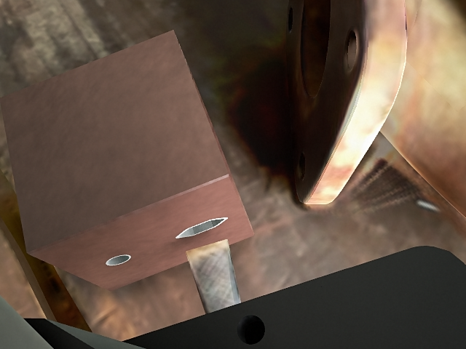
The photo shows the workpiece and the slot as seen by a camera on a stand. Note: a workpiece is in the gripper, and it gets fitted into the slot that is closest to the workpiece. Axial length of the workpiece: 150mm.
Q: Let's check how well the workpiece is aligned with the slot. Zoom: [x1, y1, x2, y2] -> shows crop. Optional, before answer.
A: [120, 160, 250, 290]
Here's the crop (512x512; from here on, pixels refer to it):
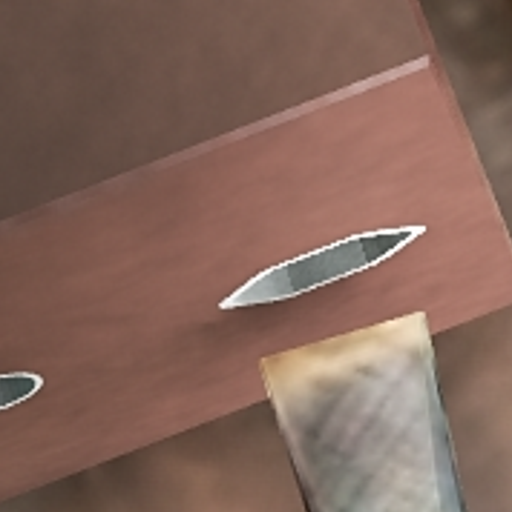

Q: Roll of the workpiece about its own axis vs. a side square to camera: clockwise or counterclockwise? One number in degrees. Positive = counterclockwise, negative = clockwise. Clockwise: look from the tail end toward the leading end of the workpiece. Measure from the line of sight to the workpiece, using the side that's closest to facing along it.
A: 2.5

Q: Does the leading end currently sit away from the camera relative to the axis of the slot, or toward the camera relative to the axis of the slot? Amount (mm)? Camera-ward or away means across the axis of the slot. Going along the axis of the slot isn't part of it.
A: Away, 0.1 mm

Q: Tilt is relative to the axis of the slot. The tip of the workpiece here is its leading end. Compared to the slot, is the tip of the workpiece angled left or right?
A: Right.

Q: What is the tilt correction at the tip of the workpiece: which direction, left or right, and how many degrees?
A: Left, 3.4°

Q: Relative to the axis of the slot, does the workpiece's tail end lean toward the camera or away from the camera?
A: Toward

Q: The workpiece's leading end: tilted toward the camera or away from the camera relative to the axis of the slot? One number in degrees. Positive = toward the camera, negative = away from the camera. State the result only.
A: -7.2
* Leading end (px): [341, 337]
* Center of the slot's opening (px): [322, 266]
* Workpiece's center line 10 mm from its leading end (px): [367, 432]
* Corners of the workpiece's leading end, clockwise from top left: [256, 359], [423, 309], [425, 315], [259, 365]
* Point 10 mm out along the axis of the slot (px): [354, 361]
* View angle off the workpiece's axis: 65.0°
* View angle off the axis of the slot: 70.1°
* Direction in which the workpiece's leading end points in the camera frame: [-0.26, -0.81, 0.53]
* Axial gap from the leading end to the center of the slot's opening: 7.3 mm
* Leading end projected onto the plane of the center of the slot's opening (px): [318, 268]
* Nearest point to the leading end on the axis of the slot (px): [345, 335]
